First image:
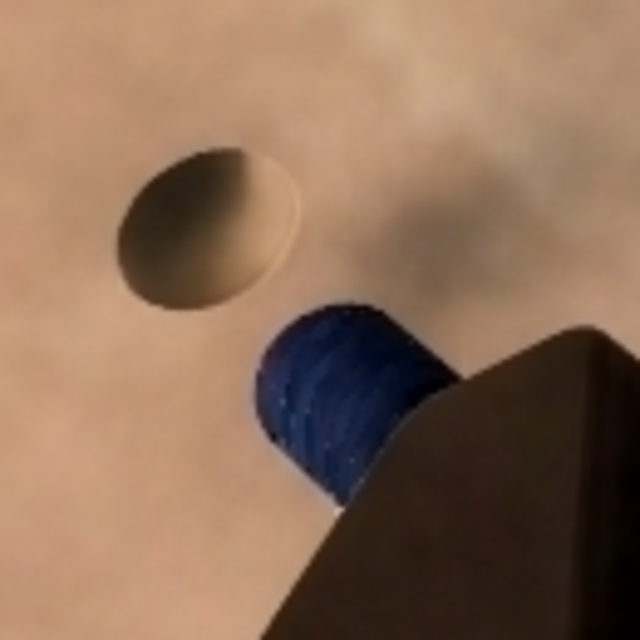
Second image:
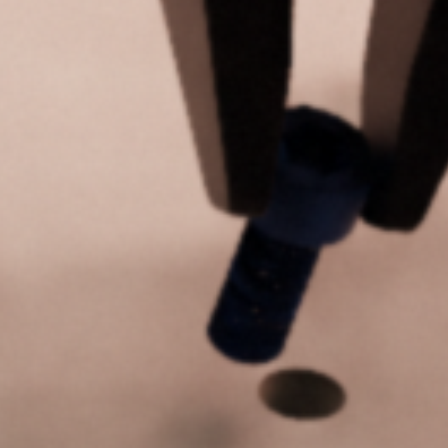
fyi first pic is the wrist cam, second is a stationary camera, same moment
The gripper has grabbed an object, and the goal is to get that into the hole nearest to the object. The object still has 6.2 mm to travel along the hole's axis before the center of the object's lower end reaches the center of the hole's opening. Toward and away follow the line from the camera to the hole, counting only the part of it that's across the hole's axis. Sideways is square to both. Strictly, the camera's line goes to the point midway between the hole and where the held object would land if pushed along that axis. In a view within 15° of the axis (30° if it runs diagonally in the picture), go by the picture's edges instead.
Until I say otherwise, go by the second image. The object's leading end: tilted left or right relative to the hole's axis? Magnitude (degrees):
left, 11 deg
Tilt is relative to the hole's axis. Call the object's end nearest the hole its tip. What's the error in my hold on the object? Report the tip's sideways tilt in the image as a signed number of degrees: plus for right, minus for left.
-11°
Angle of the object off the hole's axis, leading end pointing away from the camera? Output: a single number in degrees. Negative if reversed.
+8
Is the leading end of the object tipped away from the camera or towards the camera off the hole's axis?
away
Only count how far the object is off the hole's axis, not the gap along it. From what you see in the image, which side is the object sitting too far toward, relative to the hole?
The left
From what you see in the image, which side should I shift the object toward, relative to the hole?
The right
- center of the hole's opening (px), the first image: (208, 232)
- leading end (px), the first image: (329, 378)
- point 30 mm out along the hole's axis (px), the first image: (461, 622)
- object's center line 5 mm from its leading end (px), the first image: (372, 416)
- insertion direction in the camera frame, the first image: [-0.38, -0.50, 0.78]
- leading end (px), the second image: (244, 339)
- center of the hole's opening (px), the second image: (301, 393)
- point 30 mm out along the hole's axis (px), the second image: (332, 153)
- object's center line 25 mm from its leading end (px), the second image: (311, 169)
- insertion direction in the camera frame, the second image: [-0.13, 0.83, 0.55]
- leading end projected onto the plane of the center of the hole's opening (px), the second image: (238, 388)
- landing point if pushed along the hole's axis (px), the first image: (282, 306)
